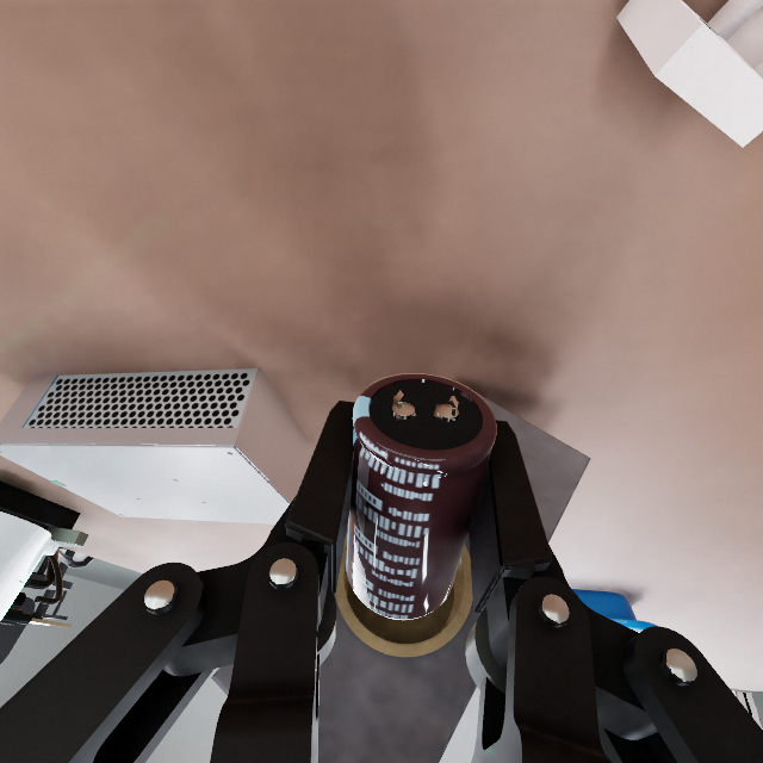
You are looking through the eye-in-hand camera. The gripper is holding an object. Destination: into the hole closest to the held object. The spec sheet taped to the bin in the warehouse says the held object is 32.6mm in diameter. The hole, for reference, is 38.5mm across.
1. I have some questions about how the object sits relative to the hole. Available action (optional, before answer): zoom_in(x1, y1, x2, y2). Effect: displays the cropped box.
zoom_in(190, 290, 640, 740)
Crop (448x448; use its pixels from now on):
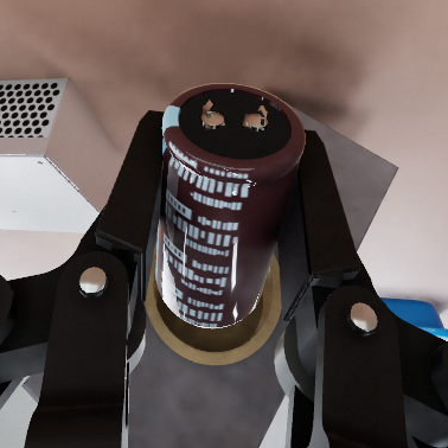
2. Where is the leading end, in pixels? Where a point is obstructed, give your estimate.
[208, 276]
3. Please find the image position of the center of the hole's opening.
[213, 282]
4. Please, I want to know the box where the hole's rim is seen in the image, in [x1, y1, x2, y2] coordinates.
[153, 223, 273, 351]
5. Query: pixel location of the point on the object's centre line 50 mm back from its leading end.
[228, 154]
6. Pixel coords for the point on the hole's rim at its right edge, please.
[272, 282]
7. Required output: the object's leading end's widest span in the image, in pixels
107 px
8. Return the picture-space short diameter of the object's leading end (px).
96 px
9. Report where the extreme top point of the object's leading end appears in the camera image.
[205, 232]
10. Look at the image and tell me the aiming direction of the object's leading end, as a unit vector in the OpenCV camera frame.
[-0.07, 0.83, 0.56]
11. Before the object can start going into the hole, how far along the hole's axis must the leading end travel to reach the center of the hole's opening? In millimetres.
Unclear when looking along the axis: about 3 to 19 mm. A look from the side would help.
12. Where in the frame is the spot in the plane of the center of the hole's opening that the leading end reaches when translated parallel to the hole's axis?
[207, 282]
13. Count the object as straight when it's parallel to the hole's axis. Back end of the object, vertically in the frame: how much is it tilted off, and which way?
21°, up
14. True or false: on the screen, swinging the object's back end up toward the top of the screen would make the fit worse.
True
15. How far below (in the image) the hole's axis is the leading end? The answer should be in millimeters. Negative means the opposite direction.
-0.1
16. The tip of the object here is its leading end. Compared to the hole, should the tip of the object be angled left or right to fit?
Right.
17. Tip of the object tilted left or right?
Left
